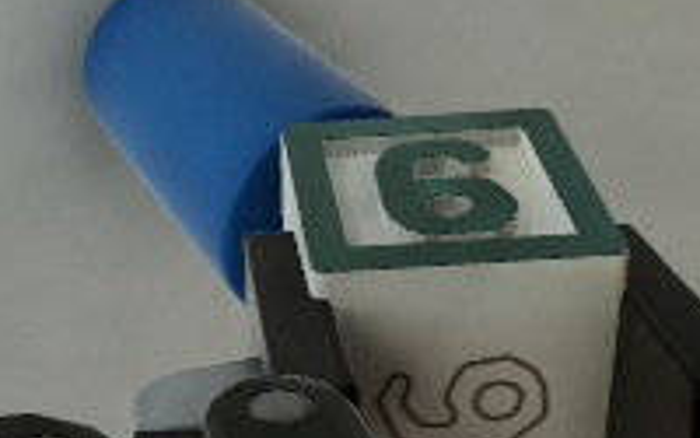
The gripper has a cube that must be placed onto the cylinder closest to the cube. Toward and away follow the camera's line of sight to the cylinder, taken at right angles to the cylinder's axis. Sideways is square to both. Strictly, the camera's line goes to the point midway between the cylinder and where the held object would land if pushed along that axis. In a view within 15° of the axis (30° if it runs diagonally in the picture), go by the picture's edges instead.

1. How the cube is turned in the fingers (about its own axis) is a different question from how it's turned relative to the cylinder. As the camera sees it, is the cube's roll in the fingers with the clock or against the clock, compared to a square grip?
against the clock
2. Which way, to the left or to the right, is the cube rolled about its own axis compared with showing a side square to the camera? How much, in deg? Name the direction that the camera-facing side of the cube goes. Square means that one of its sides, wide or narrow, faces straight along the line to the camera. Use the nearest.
right, 16.8°
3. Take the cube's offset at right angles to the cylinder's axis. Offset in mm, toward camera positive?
-3 mm
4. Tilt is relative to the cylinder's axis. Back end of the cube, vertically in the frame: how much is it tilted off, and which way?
15.5°, down
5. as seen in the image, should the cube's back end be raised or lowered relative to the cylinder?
it should be raised.
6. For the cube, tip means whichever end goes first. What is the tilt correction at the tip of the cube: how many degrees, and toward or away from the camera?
8.3° toward the camera
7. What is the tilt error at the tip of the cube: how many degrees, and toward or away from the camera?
8.3° away from the camera
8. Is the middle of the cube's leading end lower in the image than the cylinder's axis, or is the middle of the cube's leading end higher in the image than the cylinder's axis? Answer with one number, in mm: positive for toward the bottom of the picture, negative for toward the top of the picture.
-5
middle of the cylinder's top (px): (337,225)
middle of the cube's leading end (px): (411,232)
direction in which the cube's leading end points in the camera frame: [0.00, -0.41, 0.91]
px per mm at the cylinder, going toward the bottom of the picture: 8.5
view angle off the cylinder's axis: 36.2°
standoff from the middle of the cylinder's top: 8 mm
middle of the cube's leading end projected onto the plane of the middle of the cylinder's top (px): (381,205)
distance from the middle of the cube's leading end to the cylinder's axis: 6 mm
